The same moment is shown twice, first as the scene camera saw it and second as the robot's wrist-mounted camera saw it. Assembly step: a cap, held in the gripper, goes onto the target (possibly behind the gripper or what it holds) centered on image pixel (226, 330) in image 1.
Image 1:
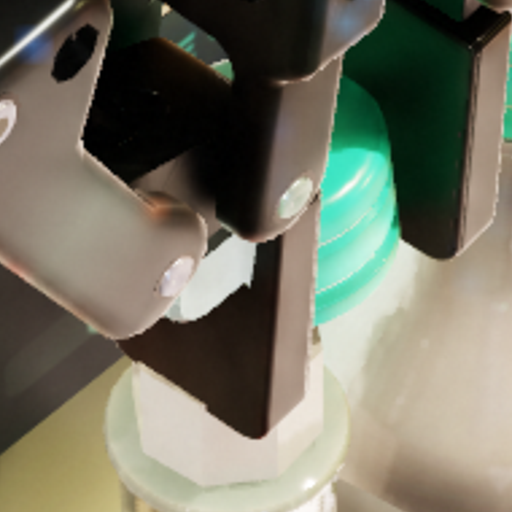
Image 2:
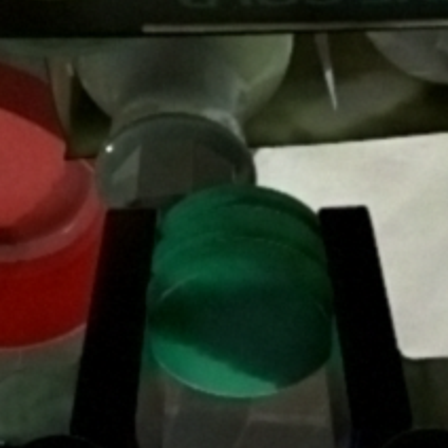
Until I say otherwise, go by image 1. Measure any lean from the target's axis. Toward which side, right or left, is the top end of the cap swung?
left

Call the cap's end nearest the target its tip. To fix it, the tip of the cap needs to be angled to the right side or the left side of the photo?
It needs to be angled to the left side.

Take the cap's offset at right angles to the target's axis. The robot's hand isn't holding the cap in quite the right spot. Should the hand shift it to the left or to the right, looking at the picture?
It should shift it to the left.

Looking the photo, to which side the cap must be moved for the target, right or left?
Left

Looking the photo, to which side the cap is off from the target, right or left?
Right

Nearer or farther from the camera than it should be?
farther
